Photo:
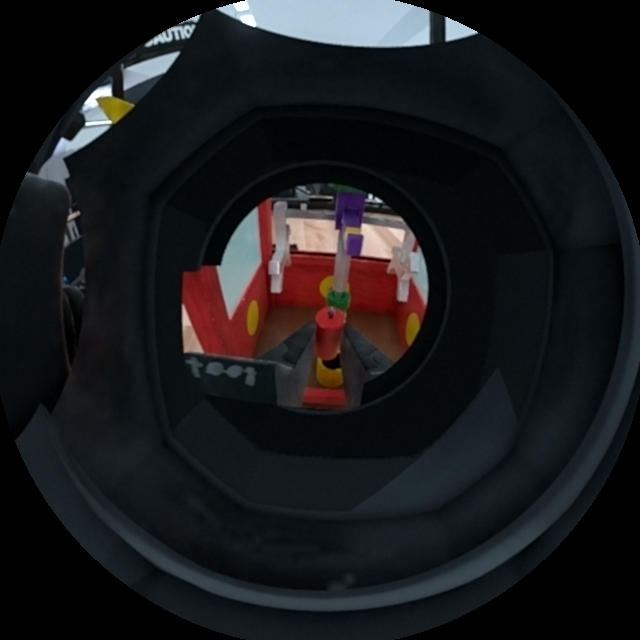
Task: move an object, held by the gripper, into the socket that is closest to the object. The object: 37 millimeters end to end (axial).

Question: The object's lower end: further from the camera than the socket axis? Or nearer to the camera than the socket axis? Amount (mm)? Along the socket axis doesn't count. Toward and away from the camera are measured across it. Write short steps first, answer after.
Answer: Lower end at [326, 350], socket at [333, 360]
Gap along the axis ≈ 13.8 mm
Pushed straight in, it lands at [324, 364]
Its miss has a component of 4.9 px nearer to the camera
Scale that way ≈ 1.21 px/mm
Offset = 4.9 / 1.21 = 4.0 mm
Answer: 4.0 mm nearer
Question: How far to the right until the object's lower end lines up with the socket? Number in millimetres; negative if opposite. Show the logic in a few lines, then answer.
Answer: Lower end at [326, 350], socket at [333, 360]
Gap along the axis ≈ 13.8 mm
Pushed straight in, it lands at [324, 364]
Its miss has a component of 7.8 px to the left
Scale that way ≈ 1.54 px/mm
Offset = 7.8 / 1.54 = 5.1 mm
Answer: 5.1
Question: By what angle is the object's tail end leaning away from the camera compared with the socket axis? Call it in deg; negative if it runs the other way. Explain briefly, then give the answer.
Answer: Lower end at [326, 350]
30 mm back along its center line: [330, 319]
If it were straight, that would be at [330, 312]
The difference has a component of 6.8 px nearer to the camera
At about 1.31 px/mm, that's 6.8 / 1.31 = 5.2 mm
Its tail end leans asin(5.2 / 30) = 10° that way, so its lower end points further from the camera
Answer: -10
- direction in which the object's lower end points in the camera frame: [-0.04, 0.61, 0.79]
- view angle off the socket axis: 38 deg
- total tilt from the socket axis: 10 deg
